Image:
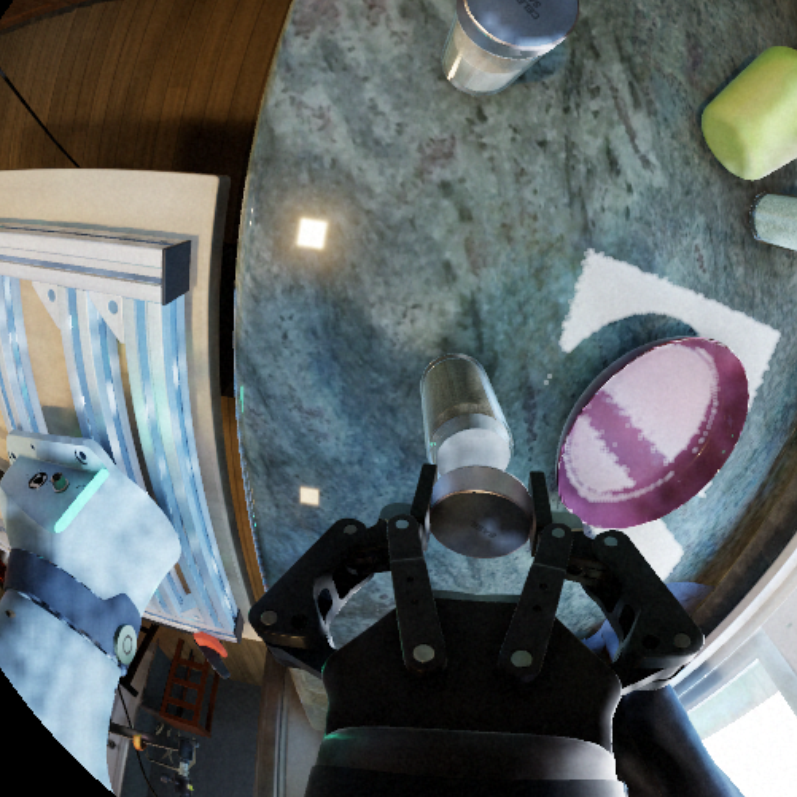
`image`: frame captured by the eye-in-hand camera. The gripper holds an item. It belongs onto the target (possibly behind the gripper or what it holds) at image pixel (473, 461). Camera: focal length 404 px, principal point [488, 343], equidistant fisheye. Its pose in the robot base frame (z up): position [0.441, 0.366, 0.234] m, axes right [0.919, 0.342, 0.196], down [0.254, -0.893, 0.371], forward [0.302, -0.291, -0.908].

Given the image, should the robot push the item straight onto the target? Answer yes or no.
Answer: No. Tilt the item's tail end 15° to the right and 4° away from the viewer, pivoting on its leading end. Shift the item 1.7 mm to the right and 5.5 mm toward the viewer. Then guide it straight on.

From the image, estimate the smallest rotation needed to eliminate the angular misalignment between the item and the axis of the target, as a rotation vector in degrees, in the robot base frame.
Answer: [-5, 15, 0]

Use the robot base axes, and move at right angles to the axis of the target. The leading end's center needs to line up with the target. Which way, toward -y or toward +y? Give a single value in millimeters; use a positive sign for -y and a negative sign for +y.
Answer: -5.6

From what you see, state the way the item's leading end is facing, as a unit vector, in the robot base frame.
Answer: [0.25, 0.08, -0.96]

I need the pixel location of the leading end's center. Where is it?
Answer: [481, 503]

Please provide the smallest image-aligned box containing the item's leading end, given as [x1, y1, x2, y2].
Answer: [431, 464, 531, 535]

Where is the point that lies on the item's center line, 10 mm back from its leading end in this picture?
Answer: [479, 519]

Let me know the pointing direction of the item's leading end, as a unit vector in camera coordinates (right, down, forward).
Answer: [0.07, -0.36, 0.93]

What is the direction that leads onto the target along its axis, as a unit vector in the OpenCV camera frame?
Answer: [-0.20, -0.37, 0.91]

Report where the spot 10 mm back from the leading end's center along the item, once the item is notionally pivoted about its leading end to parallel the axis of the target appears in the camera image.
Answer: [485, 519]
